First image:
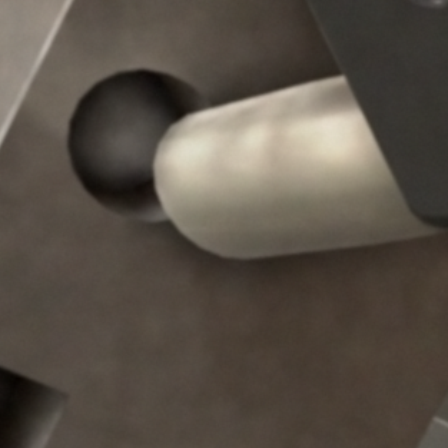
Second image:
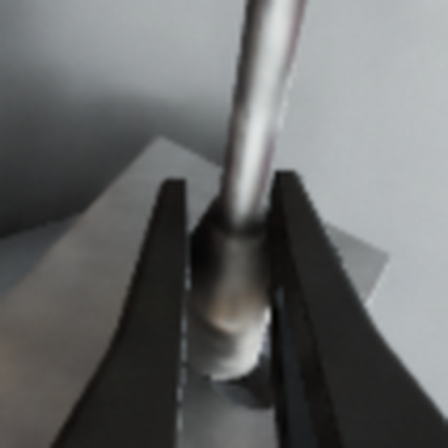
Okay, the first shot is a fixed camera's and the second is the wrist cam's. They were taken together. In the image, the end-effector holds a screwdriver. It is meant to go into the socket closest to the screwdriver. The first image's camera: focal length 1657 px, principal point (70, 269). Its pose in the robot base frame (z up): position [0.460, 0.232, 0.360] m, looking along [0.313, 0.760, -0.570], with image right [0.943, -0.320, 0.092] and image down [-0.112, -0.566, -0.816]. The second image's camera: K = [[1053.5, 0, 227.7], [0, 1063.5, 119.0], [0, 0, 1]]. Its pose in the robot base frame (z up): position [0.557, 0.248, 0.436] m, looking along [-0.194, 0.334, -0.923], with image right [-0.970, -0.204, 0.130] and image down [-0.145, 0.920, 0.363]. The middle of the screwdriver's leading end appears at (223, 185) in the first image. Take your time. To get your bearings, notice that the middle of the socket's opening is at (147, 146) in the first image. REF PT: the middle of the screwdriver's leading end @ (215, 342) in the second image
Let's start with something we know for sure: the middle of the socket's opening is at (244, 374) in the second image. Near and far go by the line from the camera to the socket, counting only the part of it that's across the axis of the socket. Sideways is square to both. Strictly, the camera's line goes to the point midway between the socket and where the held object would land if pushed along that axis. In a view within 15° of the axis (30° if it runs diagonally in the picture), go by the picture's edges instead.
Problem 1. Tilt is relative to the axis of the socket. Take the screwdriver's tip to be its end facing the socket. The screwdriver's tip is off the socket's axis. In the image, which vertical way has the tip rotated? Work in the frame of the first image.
Down

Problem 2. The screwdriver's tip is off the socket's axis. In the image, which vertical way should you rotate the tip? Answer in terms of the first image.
Up

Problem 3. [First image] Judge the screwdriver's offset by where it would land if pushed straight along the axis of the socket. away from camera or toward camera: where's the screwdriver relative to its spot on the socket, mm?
away from camera, 6.6 mm
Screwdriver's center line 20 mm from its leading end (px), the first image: (364, 158)
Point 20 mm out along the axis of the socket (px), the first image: (244, 204)
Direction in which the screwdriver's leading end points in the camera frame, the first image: [-0.46, 0.06, 0.89]
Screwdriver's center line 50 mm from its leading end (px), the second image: (242, 204)
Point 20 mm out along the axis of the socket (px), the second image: (275, 296)
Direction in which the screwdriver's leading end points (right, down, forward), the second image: [-0.08, 0.53, 0.84]
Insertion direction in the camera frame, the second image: [-0.23, 0.76, 0.60]
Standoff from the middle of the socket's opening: 3.6 mm
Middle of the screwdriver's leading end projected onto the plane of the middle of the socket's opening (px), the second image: (211, 355)
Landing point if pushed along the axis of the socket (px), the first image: (206, 176)
